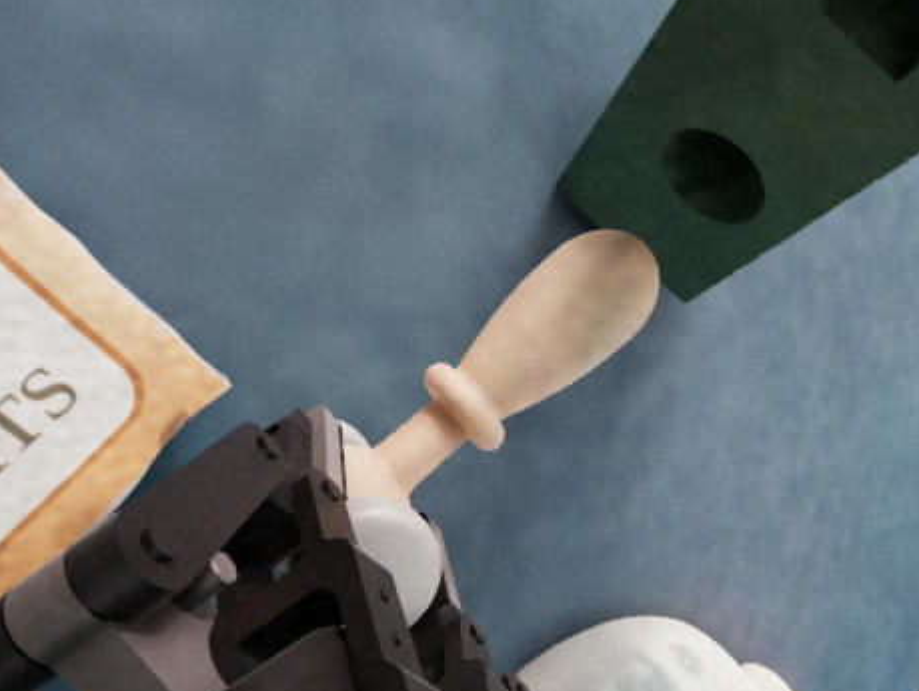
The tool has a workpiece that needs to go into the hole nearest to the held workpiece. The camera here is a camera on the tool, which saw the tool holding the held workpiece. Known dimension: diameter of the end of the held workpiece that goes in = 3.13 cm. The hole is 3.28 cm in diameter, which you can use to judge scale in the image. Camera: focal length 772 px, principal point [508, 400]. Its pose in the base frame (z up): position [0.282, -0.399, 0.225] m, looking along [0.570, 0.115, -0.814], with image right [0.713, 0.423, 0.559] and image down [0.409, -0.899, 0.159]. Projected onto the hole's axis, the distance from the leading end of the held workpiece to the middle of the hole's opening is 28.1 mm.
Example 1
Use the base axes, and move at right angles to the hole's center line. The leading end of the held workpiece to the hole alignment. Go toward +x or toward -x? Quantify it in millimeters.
-x, 1 mm

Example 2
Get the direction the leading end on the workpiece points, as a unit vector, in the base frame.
[0.34, 0.92, 0.20]

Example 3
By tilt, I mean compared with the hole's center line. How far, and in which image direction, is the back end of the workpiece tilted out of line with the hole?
9° to the left

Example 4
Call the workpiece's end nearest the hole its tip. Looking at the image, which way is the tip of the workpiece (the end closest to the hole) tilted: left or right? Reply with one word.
right

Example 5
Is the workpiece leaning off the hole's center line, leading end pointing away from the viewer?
no

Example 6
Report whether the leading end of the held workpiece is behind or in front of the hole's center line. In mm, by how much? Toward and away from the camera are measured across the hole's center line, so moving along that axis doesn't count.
behind, 4 mm

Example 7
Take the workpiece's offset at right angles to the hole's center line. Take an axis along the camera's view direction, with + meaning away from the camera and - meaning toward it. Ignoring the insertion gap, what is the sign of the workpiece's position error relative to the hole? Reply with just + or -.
+

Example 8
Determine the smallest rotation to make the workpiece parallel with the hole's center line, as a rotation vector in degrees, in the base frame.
[-11, 4, 3]

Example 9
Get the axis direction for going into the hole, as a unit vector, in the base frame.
[0.30, 0.95, 0.00]
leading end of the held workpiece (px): [644, 249]
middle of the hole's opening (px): [711, 178]
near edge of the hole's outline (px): [738, 146]
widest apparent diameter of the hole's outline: 117 px
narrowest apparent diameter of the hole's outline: 77 px
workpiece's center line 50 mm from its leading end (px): [509, 366]
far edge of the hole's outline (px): [688, 205]
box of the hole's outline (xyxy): [662, 128, 765, 223]
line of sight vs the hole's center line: 52°
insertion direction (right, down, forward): [0.62, -0.73, 0.28]
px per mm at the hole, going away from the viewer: 2.3
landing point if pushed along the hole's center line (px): [700, 182]
